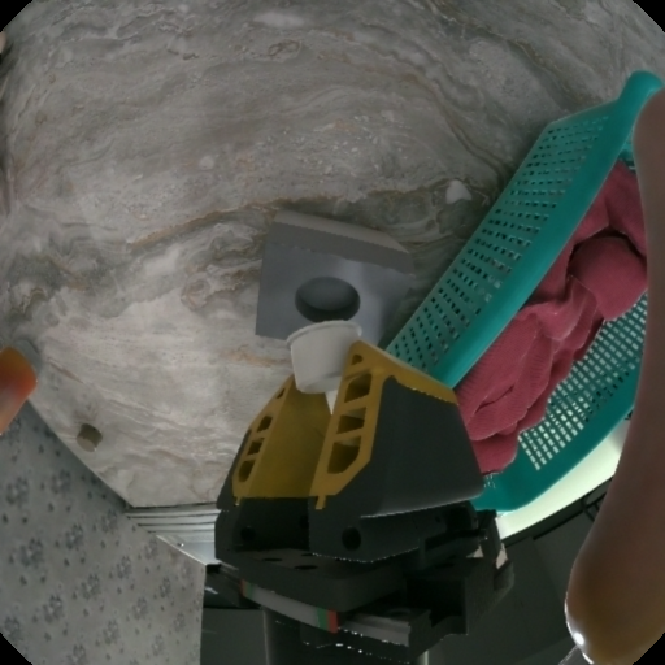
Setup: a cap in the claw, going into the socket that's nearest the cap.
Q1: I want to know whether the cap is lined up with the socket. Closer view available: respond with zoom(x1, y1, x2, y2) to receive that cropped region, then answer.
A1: zoom(200, 170, 480, 450)
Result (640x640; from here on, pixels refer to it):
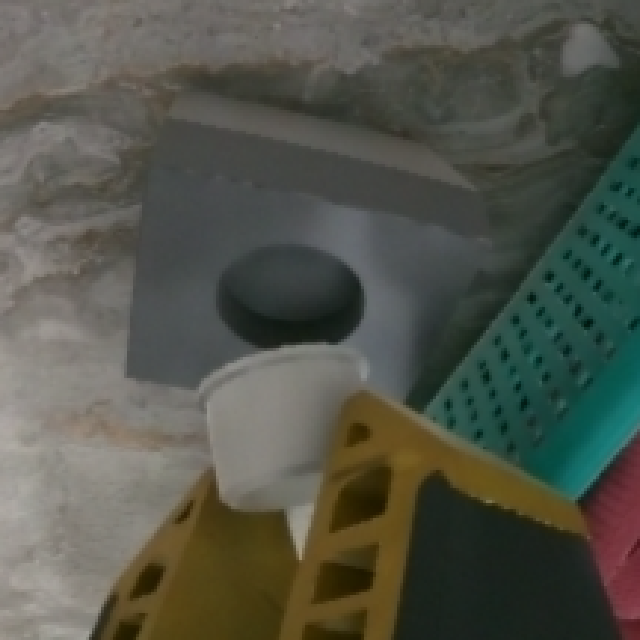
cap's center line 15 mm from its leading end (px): [298, 459]
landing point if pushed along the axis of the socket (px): [292, 250]
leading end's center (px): [282, 383]
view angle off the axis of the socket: 43 degrees
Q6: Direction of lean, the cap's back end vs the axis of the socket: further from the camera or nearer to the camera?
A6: further
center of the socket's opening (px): [290, 303]
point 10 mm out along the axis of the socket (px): [288, 333]
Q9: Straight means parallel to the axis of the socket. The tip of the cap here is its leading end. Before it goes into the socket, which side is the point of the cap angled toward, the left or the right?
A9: It's angled toward the left.
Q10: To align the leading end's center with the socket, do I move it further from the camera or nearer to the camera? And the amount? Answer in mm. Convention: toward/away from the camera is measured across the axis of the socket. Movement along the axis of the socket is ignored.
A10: 16.6 mm further
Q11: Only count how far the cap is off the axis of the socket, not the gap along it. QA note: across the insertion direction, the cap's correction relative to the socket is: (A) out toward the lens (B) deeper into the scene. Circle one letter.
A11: B
